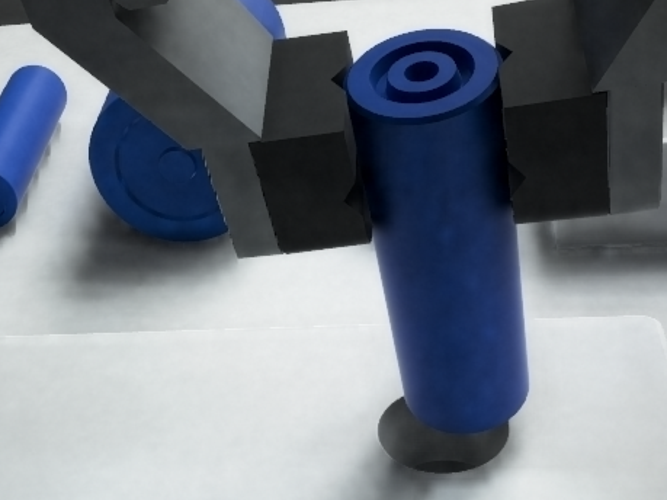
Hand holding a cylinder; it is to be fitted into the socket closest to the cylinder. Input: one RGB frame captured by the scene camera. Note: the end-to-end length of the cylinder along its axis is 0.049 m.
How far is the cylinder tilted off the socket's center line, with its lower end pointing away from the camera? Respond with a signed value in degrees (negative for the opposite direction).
10
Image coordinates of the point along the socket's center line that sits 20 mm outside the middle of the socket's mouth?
(438, 303)
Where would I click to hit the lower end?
(466, 387)
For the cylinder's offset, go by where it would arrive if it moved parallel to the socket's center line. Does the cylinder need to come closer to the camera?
Yes.
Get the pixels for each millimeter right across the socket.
7.7
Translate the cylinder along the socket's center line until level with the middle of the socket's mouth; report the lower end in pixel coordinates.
(466, 415)
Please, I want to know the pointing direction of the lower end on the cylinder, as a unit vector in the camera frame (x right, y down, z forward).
[0.22, 0.68, 0.70]
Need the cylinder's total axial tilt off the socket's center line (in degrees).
11 degrees
